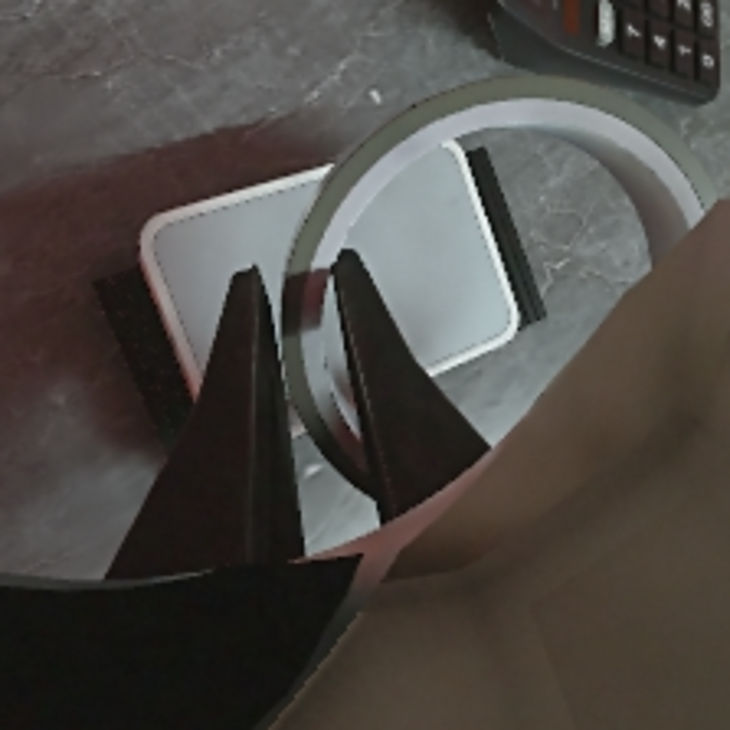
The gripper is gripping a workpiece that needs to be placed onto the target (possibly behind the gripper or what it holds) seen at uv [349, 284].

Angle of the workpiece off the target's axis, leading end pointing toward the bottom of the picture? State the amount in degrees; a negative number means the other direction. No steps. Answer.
-15

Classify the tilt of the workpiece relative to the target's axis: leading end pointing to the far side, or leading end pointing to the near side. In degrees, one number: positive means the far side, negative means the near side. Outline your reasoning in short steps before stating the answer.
Leading end at [488, 307]
10 mm back along its center line: [505, 319]
If it were straight, that would be at [515, 303]
The difference has a component of 11.1 px to the near side
At about 4.24 px/mm, that's 11.1 / 4.24 = 2.6 mm
Its back end leans asin(2.6 / 10) = 15° that way, so its leading end points to the far side
=> 15

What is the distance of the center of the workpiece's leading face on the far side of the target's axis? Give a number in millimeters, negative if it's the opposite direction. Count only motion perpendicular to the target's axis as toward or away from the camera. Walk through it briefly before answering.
Leading end at [488, 307], target at [349, 284]
Gap along the axis ≈ 47.7 mm
Pushed straight on, it lands at [402, 319]
Its miss has a component of 43.4 px to the far side
Scale that way ≈ 3.19 px/mm
Offset = 43.4 / 3.19 = 13.6 mm
=> 13.6
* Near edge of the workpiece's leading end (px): [283, 339]
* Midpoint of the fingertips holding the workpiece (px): [304, 285]
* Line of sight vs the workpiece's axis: 24°
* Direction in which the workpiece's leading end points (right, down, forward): [-0.12, -0.28, 0.95]
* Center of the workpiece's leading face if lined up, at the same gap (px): [420, 259]
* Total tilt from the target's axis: 22°
